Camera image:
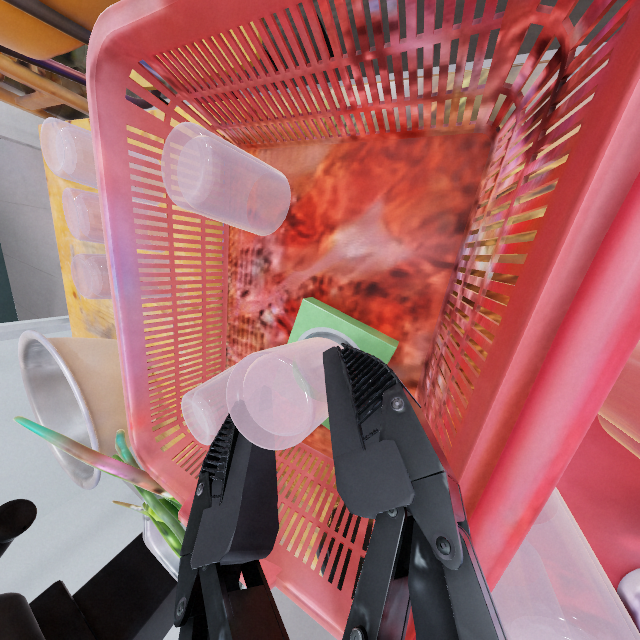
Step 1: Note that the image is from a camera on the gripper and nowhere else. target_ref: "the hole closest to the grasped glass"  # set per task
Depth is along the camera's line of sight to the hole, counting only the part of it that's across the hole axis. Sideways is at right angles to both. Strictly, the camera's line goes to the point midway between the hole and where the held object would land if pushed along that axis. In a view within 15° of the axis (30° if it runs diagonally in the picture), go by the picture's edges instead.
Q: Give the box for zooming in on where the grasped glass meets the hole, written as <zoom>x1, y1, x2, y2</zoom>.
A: <zoom>200, 320, 390, 510</zoom>
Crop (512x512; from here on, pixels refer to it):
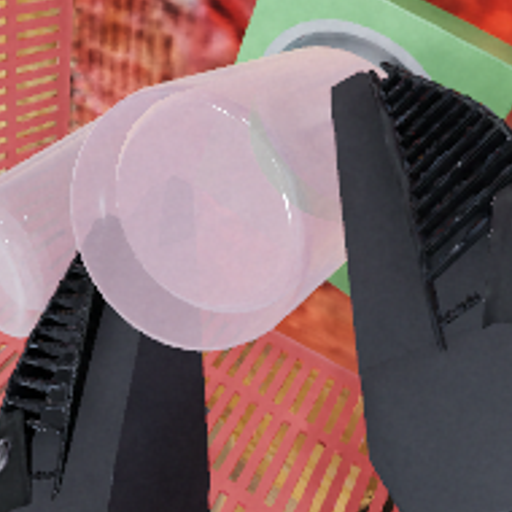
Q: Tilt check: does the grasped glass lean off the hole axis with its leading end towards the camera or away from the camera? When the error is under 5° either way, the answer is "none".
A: Away
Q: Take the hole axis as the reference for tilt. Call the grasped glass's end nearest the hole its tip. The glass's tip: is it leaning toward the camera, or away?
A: away
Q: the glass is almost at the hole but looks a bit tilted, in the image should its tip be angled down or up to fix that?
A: its tip should be angled up.
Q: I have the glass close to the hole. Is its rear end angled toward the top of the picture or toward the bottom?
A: Top
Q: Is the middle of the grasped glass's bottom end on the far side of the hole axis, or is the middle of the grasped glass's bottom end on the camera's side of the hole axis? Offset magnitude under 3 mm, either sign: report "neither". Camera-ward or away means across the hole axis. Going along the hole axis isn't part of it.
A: neither
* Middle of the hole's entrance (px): [346, 116]
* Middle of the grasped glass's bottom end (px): [329, 135]
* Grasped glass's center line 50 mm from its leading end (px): [265, 167]
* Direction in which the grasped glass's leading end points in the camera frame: [0.34, 0.06, 0.94]
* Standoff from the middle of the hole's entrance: 16.8 mm
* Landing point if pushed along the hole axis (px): [348, 117]
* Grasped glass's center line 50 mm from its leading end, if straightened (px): [248, 210]
